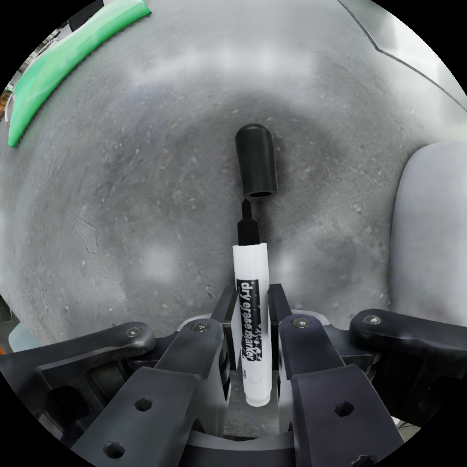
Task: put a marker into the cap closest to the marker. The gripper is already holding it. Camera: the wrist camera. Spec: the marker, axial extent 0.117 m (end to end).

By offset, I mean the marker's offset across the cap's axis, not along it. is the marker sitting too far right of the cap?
no

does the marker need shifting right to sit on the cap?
yes
